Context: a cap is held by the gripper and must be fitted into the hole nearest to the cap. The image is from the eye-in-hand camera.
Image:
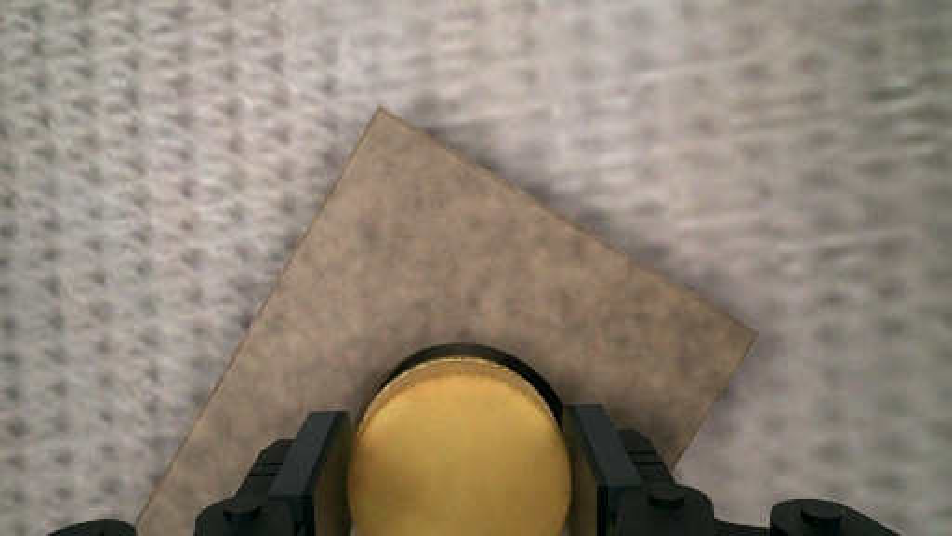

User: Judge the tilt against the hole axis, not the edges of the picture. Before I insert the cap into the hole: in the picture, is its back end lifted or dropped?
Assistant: Dropped
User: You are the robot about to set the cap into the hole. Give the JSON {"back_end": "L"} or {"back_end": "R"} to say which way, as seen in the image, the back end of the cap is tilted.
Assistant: {"back_end": "R"}
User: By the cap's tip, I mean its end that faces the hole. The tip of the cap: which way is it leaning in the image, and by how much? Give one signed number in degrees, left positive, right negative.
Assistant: 10°
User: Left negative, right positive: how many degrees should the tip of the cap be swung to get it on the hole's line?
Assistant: 10°
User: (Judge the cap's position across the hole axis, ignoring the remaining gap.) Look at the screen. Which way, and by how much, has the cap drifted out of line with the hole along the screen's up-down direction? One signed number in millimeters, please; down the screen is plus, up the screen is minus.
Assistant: -0.8 mm
